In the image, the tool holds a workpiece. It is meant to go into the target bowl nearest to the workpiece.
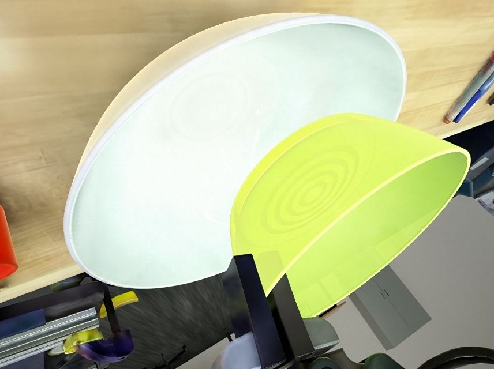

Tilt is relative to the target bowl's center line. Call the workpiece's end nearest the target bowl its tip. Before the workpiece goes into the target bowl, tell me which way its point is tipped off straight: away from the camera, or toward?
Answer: Away

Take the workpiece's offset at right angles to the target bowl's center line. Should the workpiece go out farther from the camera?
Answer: No

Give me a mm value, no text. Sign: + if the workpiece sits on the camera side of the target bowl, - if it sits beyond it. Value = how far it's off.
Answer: -9

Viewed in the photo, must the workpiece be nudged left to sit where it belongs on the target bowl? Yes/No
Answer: Yes

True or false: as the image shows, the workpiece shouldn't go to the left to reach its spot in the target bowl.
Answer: False

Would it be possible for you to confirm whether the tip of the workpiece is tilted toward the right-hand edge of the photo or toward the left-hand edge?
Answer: It is tilted toward the left-hand edge.

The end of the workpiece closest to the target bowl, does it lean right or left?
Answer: It leans left.
